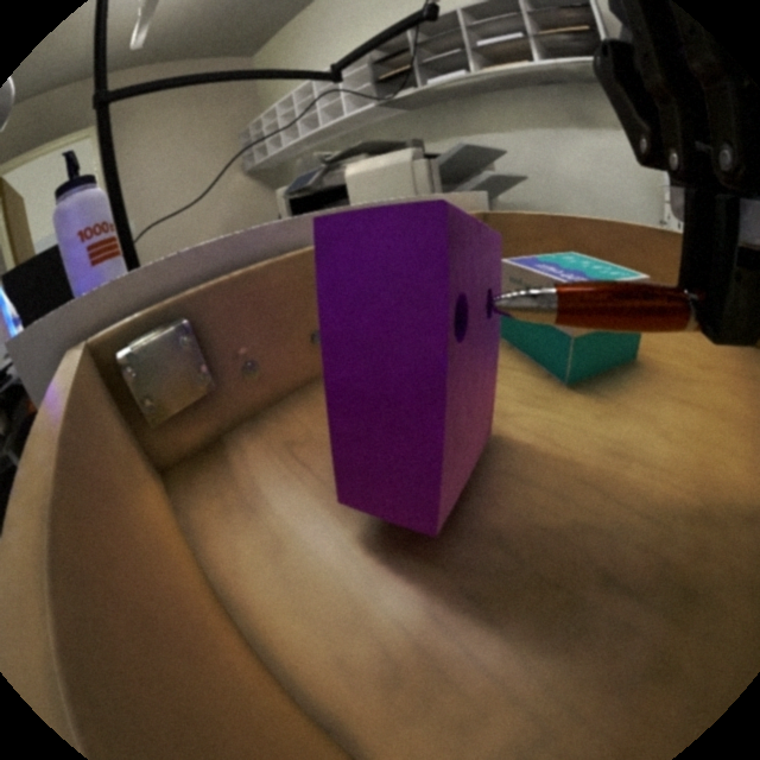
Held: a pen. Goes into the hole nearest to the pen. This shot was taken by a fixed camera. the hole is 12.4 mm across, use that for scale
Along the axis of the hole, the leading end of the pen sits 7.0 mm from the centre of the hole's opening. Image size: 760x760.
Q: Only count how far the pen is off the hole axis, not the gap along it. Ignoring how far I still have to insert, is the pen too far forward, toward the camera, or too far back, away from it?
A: It's too far back.
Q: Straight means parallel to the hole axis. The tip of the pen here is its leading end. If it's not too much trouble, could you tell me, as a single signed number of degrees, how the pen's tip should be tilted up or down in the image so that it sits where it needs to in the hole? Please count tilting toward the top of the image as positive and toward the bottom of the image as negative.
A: +5.2°
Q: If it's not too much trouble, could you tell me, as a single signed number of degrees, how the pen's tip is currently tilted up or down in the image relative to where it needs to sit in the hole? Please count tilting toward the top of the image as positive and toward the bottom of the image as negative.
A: -5.2°
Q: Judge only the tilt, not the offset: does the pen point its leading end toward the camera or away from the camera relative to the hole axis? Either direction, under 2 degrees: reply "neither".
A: Toward
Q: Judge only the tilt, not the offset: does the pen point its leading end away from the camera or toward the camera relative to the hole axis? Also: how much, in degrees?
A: Toward, 13.1 degrees
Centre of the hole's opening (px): [461, 317]
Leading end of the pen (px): [492, 304]
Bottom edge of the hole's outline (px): [460, 343]
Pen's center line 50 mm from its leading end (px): [670, 310]
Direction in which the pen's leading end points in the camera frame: [-0.96, 0.00, 0.29]
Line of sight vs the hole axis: 74.3 degrees
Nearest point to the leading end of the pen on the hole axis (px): [489, 320]
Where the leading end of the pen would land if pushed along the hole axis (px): [465, 302]
